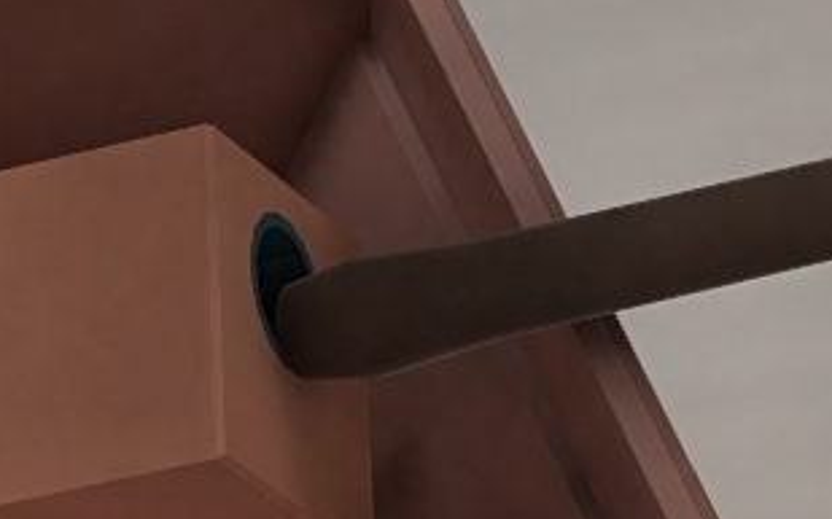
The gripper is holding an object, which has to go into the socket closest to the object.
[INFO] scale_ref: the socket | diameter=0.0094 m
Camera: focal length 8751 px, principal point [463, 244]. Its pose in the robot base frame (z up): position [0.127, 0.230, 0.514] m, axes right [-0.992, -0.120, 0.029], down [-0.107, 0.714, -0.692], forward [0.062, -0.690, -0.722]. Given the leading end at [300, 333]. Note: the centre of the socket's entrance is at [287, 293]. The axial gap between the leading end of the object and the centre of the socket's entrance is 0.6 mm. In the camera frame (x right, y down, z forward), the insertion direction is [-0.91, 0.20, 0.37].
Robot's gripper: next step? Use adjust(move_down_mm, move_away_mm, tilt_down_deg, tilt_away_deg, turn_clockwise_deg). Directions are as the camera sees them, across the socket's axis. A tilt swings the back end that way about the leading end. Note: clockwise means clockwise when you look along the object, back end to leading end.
adjust(-2.8, 0.6, 1, 4, 0)
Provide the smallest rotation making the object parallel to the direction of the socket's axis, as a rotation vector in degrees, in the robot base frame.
[1, -3, 2]
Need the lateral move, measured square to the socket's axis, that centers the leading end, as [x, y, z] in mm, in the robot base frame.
[0.7, -2.3, 1.5]
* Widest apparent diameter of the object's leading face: 106 px
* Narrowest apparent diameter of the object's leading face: 48 px
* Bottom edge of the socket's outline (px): [302, 362]
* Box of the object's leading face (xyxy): [273, 281, 326, 385]
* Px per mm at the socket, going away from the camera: 5.7
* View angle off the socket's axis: 67°
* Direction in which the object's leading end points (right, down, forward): [-0.88, 0.21, 0.43]
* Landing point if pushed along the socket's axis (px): [292, 335]
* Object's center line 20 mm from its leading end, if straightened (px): [571, 274]
